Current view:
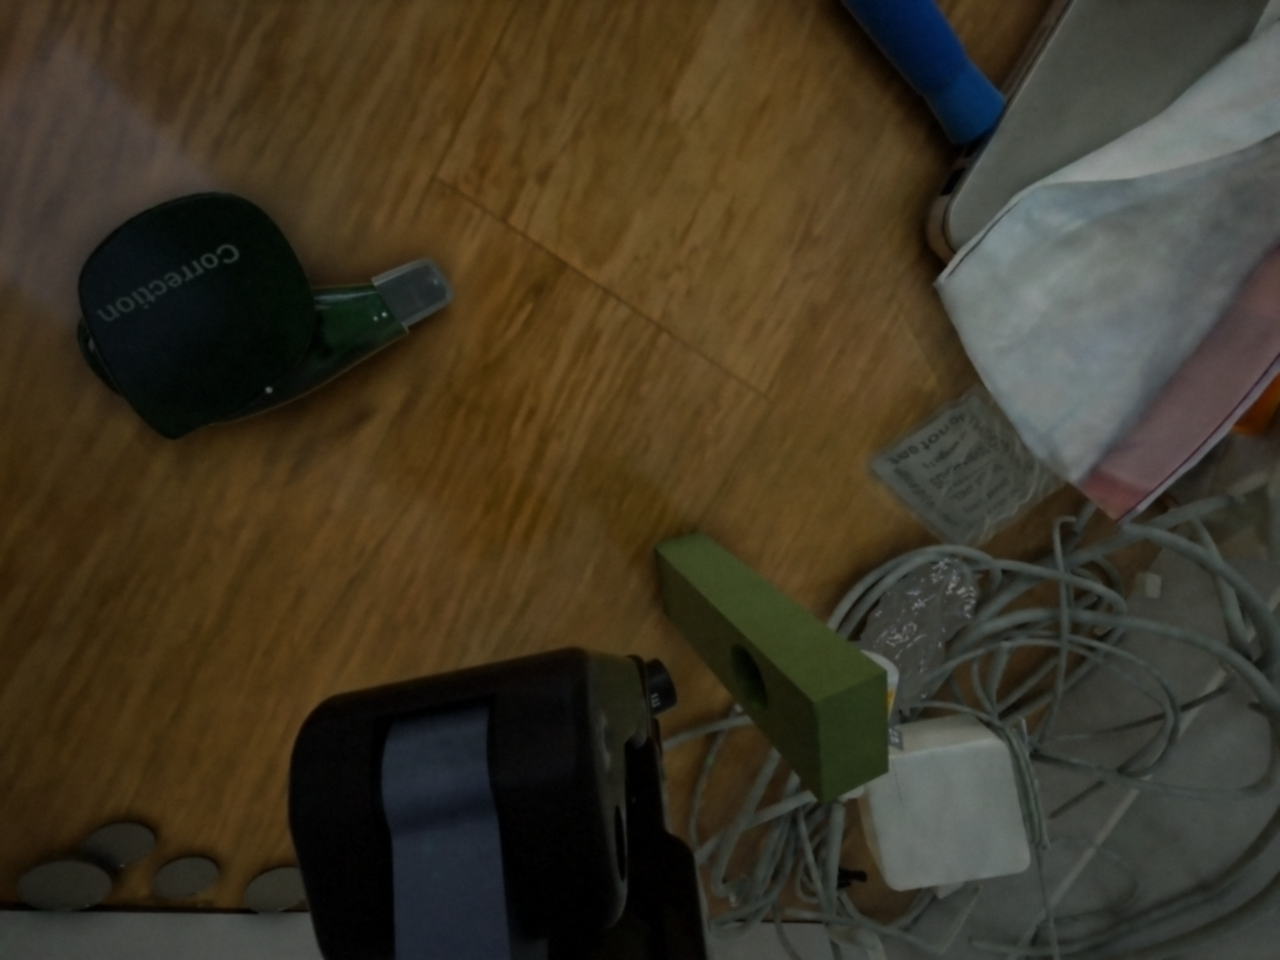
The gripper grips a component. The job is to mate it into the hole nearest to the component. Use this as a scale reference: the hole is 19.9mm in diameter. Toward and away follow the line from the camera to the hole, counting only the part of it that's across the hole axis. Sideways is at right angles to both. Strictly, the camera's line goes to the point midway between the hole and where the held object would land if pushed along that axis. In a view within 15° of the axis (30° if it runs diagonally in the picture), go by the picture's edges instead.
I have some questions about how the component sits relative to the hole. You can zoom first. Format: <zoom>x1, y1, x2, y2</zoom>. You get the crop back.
<zoom>620, 560, 800, 740</zoom>
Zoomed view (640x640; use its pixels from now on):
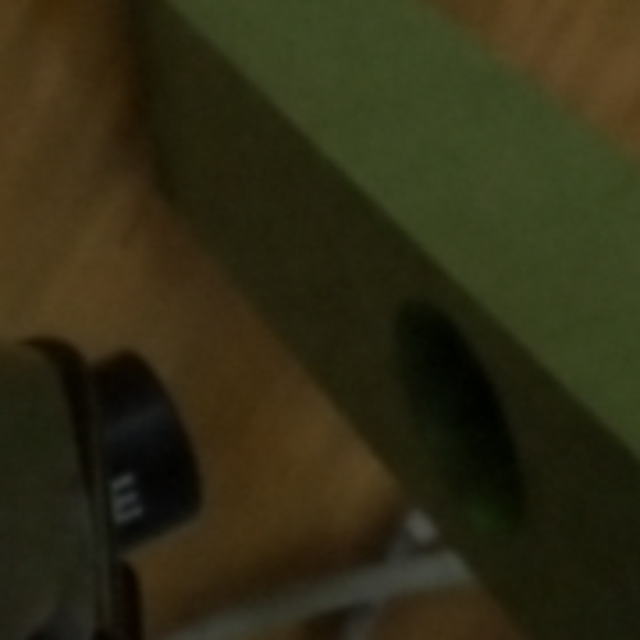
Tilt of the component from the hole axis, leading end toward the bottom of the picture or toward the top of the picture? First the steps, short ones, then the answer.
Leading end at (164, 431)
10 mm back along its center line: (50, 484)
If it were straight, that would be at (47, 476)
The difference has a component of 8.2 px toward the bottom of the picture
At about 13.65 px/mm, that's 8.2 / 13.65 = 0.6 mm
Its rear end leans asin(0.6 / 10) = 3° that way, so its leading end points toward the top of the picture
Answer: up
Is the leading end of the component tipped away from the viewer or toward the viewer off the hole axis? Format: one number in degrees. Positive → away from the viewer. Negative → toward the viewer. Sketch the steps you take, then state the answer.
If it were straight, the component would be seen about 77° from end-on
It's seen about 75° from end-on
Its rear end leans 77 - 75 = 2° toward the viewer, so its leading end points away from the viewer
Answer: 2
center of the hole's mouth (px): (456, 416)
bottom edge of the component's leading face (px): (201, 520)
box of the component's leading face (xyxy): [123, 344, 207, 520]
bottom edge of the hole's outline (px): (508, 540)
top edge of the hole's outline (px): (407, 297)
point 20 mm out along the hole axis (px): (236, 505)
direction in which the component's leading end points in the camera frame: [0.90, -0.29, 0.33]
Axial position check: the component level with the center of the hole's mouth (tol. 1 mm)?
no
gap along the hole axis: 23.5 mm
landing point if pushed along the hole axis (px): (422, 331)
